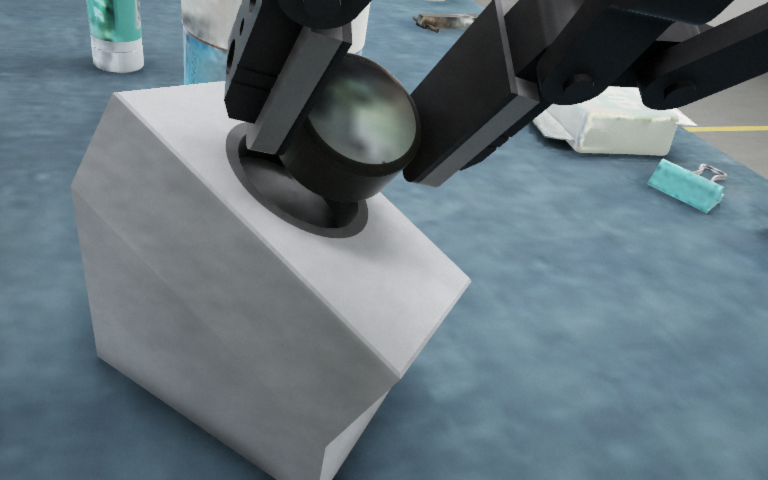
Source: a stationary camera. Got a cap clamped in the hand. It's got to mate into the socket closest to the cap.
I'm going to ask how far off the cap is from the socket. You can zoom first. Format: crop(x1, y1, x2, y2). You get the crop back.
crop(140, 10, 430, 300)
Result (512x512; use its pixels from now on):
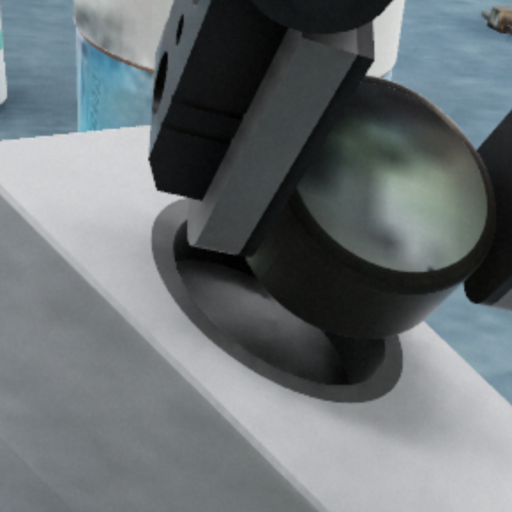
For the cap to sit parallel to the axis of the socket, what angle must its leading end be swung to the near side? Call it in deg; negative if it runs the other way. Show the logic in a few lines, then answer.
If it were straight, the cap would be seen about 65° from end-on
It's seen about 39° from end-on
Its back end leans 65 - 39 = 26° to the near side, so its leading end points to the far side
Final answer: 26
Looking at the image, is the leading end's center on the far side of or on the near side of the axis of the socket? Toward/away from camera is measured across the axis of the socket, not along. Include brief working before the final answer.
Leading end at (344, 236), socket at (284, 295)
Gap along the axis ≈ 8.8 mm
Pushed straight in, it lands at (308, 285)
Its miss has a component of 22.7 px to the far side
Scale that way ≈ 3.72 px/mm
Offset = 22.7 / 3.72 = 6.1 mm
Final answer: far side
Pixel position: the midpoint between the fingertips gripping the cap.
(381, 188)
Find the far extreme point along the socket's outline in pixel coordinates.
(317, 251)
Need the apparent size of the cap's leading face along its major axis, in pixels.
235
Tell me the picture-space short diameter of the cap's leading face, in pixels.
182
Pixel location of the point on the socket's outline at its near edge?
(244, 349)
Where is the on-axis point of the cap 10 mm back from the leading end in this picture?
(378, 196)
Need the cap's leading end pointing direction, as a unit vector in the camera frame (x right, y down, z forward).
[-0.48, 0.35, 0.81]
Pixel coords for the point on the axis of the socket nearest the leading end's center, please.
(320, 245)
